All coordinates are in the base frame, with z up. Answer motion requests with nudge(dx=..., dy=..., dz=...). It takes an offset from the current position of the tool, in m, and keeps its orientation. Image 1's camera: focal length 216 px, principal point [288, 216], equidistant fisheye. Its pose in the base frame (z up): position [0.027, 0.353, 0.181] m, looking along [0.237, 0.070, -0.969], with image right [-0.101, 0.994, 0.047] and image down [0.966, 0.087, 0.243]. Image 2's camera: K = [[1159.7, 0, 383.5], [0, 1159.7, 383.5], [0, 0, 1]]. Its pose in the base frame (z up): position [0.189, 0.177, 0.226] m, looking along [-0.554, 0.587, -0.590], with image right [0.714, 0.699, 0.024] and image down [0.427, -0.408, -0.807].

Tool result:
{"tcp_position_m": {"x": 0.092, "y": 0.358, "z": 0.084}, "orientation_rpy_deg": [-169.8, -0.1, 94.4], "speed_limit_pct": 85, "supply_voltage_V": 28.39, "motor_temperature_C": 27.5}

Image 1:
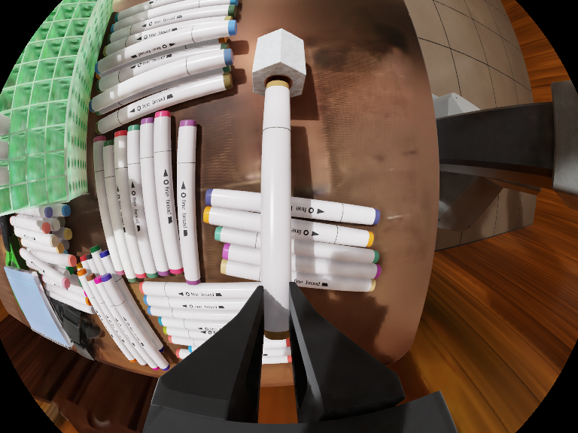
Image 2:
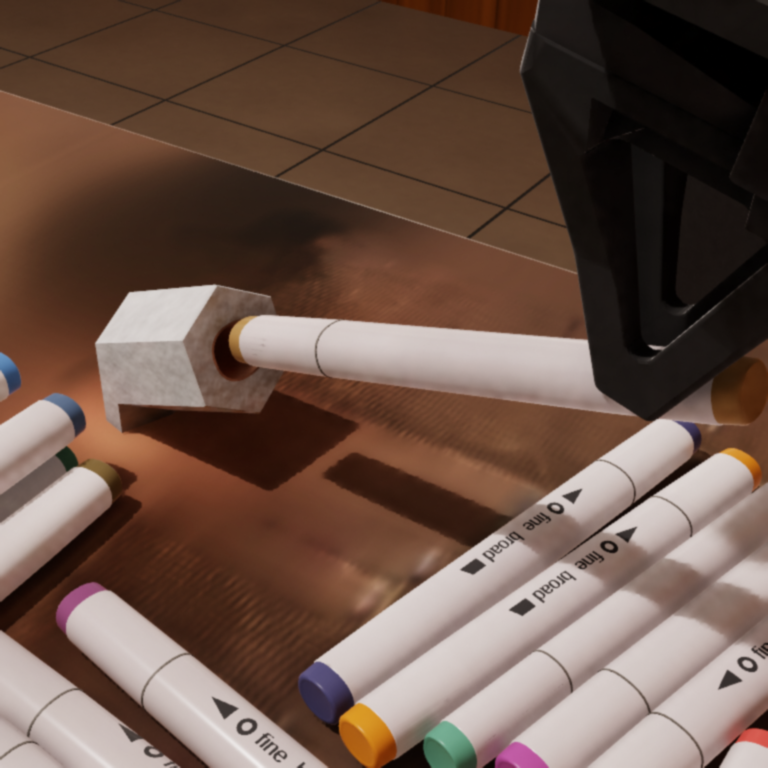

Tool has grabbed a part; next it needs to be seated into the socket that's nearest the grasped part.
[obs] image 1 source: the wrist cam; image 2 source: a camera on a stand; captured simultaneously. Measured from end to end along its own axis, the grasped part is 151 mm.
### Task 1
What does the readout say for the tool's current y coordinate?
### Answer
0.358 m
